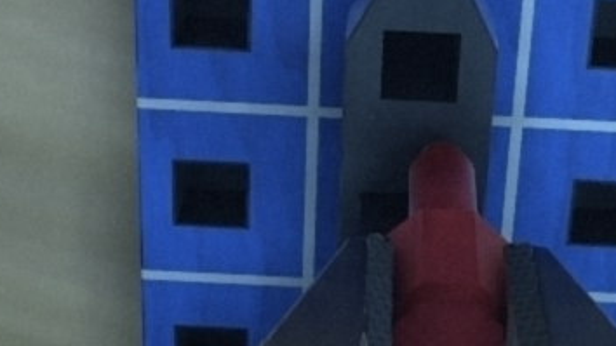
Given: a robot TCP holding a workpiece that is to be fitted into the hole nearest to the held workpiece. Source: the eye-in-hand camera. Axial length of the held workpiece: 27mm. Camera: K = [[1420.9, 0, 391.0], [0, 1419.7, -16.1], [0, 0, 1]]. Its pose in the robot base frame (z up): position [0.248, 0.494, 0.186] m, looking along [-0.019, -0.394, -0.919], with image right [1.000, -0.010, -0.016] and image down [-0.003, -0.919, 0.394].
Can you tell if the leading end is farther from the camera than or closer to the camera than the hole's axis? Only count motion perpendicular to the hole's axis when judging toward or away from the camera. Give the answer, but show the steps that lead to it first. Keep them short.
Leading end at x=441, y=157, hole at x=420, y=66
Gap along the axis ≈ 1.5 mm
Pushed straight in, it lands at x=440, y=149
Its miss has a component of 83.1 px farther from the camera
Scale that way ≈ 8.9 px/mm
Offset = 83.1 / 8.9 = 9.3 mm
Final answer: Farther

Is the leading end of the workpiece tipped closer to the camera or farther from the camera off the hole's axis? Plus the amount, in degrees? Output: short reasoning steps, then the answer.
If it were straight, the workpiece would be seen about 30° from end-on
It's seen about 35° from end-on
Its back end leans 35 - 30 = 5° farther from the camera, so its leading end points closer to the camera
Final answer: 5 degrees closer

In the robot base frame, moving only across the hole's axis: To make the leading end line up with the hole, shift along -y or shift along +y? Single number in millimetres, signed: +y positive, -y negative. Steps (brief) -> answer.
Move right ≈ -1.9 mm, along [1.00, 0.02, 0.00]
Move farther from the camera ≈ -9.3 mm, along [0.02, -1.00, 0.00]
y: -1.9 × 0.02 + -9.3 × -1.0 = 9.3 mm
Final answer: +9.3

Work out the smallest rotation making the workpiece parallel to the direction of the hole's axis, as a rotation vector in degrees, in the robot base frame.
[-4, 0, 0]

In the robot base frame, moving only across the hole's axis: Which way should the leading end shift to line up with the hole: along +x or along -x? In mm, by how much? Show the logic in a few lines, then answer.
Move right ≈ -1.9 mm, along [1.00, 0.02, 0.00]
Move farther from the camera ≈ -9.3 mm, along [0.02, -1.00, 0.00]
x: -1.9 × 1.0 + -9.3 × 0.02 = -2.1 mm
Final answer: 2.1 mm -x

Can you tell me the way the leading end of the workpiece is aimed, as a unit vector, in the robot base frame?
[0.00, 0.08, -1.00]

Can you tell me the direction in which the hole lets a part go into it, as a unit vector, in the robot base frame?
[0.00, 0.00, -1.00]
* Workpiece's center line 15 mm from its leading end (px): x=444, y=252
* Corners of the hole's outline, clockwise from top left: x=382, y=29, x=462, y=33, x=456, y=103, x=379, y=99
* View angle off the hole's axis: 27 degrees
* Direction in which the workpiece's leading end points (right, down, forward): [0.01, -0.46, 0.89]
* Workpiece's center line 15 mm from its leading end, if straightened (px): x=443, y=241
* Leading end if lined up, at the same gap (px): x=420, y=73
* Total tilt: 4 degrees
